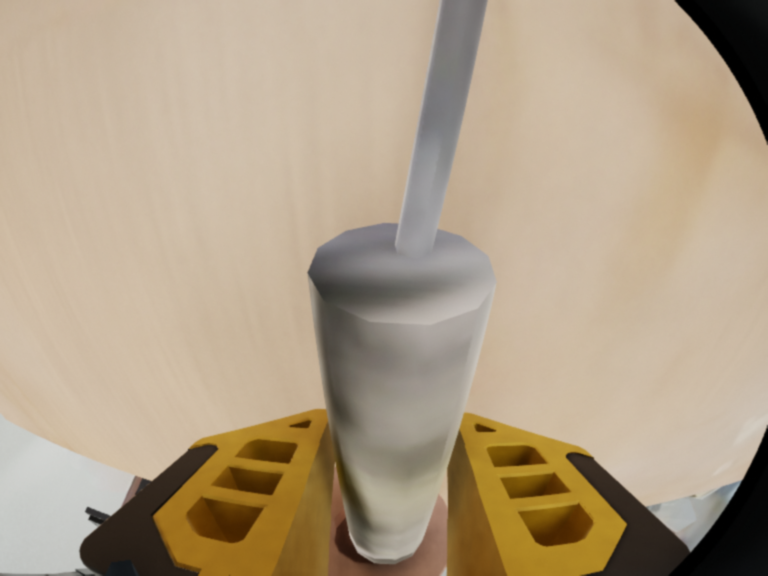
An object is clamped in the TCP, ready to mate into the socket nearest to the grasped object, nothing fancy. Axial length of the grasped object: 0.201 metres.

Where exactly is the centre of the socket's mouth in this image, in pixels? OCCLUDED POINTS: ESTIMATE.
(368, 530)

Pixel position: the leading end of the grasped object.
(386, 531)

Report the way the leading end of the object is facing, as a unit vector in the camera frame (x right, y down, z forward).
[-0.03, 0.81, 0.58]

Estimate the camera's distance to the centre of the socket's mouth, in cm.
15.2 cm

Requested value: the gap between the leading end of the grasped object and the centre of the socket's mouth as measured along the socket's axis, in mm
2.2

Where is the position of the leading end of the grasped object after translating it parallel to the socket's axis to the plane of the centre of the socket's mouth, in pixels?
(386, 533)

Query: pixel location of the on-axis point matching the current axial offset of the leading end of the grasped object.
(368, 528)

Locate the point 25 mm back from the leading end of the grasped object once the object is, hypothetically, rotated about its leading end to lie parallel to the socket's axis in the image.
(388, 506)

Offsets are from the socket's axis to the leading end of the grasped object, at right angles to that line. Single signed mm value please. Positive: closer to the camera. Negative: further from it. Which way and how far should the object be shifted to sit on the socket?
-1.0

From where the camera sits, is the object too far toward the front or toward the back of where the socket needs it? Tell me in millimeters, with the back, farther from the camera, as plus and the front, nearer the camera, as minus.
-1.0 mm

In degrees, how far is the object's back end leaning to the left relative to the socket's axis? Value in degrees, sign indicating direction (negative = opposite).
-1

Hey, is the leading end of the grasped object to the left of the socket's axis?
No

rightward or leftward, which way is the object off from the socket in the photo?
rightward

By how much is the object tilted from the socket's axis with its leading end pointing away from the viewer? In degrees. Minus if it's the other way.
1
